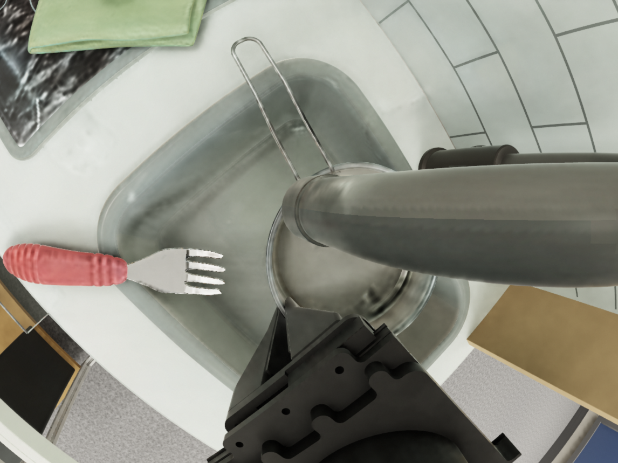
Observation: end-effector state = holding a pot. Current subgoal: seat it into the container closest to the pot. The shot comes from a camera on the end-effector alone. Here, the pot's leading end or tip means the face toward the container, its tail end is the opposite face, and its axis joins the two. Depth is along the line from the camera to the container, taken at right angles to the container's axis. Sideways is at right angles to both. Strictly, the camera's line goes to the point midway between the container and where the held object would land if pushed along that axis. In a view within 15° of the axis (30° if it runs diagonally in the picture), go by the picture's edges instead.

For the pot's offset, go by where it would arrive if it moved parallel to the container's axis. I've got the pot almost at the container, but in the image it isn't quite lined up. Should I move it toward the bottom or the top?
bottom
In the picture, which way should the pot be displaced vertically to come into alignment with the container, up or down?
Down
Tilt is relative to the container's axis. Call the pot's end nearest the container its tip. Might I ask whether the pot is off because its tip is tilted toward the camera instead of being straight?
No
